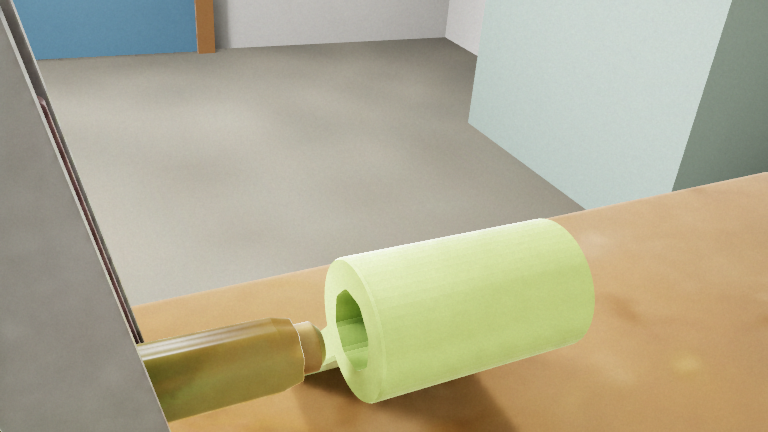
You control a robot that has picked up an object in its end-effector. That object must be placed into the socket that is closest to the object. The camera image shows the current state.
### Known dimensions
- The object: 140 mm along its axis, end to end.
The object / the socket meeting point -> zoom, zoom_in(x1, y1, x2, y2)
zoom_in(150, 122, 460, 432)
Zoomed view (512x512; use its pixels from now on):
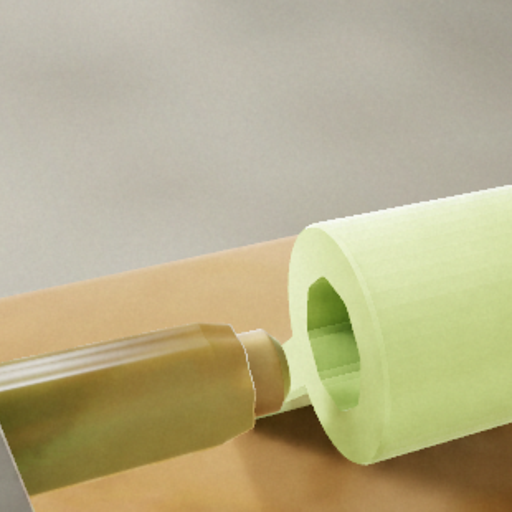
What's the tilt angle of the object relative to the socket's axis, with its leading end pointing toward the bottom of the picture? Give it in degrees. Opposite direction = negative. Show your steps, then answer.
Leading end at (279, 367)
20 mm back along its center line: (114, 406)
If it were straight, that would be at (114, 408)
The difference has a component of 1.7 px toward the top of the picture
At about 8.96 px/mm, that's 1.7 / 8.96 = 0.2 mm
Its rear end leans asin(0.2 / 20) = 1° that way, so its leading end points toward the bottom of the picture
Final answer: 1
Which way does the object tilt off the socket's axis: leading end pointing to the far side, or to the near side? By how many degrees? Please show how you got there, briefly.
If it were straight, the object would be seen about 73° from end-on
It's seen about 72° from end-on
Its rear end leans 73 - 72 = 1° to the near side, so its leading end points to the far side
Final answer: 1° to the far side
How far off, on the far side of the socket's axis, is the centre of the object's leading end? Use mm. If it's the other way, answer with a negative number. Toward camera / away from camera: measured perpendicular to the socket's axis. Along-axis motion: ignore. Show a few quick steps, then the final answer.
Leading end at (279, 367), socket at (332, 344)
Gap along the axis ≈ 6.8 mm
Pushed straight in, it lands at (331, 354)
Its miss has a component of 3.1 px to the far side
Scale that way ≈ 2.76 px/mm
Offset = 3.1 / 2.76 = 1.1 mm
Final answer: 1.1
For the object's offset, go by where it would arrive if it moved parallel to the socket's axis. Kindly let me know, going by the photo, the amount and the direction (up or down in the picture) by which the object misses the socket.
Down, 1.2 mm
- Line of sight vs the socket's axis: 70°
